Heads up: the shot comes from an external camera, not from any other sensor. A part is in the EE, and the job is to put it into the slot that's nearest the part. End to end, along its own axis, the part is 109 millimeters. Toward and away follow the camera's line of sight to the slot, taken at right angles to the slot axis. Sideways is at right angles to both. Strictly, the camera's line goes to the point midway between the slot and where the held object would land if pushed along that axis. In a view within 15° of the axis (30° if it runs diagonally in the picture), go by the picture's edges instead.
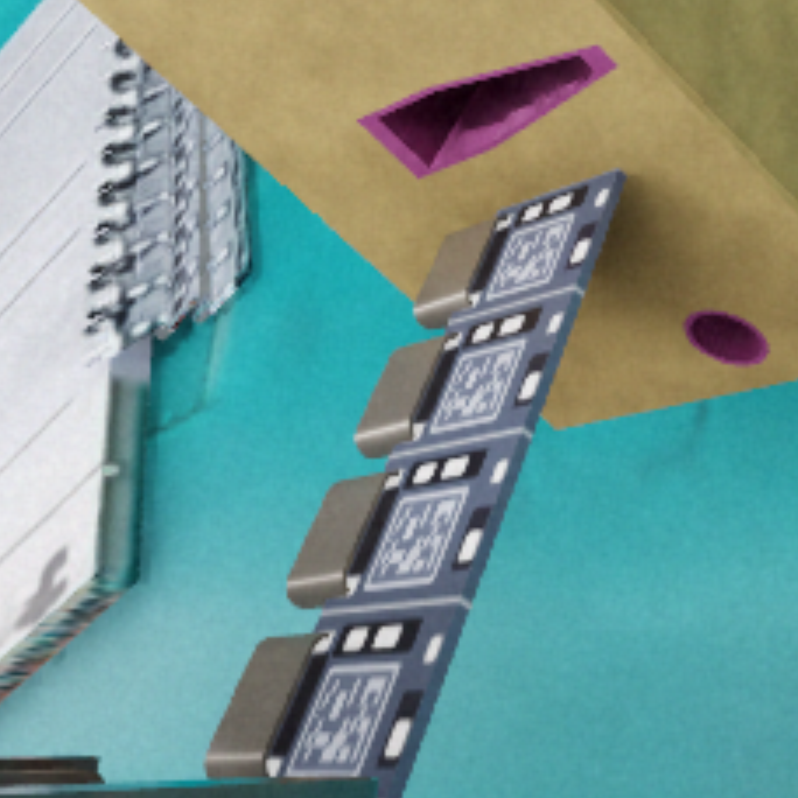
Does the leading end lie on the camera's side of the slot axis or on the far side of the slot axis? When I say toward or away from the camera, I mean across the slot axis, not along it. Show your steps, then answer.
Leading end at (542, 199), slot at (490, 106)
Gap along the axis ≈ 0.6 mm
Pushed straight in, it lands at (545, 193)
Its miss has a component of 51.5 px away from the camera
Scale that way ≈ 7.22 px/mm
Offset = 51.5 / 7.22 = 7.1 mm
=> far side
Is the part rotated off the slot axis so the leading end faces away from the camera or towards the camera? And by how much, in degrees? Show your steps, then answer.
If it were straight, the part would be seen about 57° from end-on
It's seen about 58° from end-on
Its back end leans 58 - 57 = 1° away from the camera, so its leading end points towards the camera
=> 1° towards
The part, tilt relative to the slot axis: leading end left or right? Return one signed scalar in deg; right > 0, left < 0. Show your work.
Leading end at (542, 199)
30 mm back along its center line: (392, 571)
If it were straight, that would be at (365, 553)
The difference has a component of 32.1 px right
At about 15.08 px/mm, that's 32.1 / 15.08 = 2.1 mm
Its back end leans asin(2.1 / 30) = 4° that way, so its leading end points left
=> -4
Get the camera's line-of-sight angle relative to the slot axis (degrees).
54
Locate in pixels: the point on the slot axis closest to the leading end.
(486, 111)
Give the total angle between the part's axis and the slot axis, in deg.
4
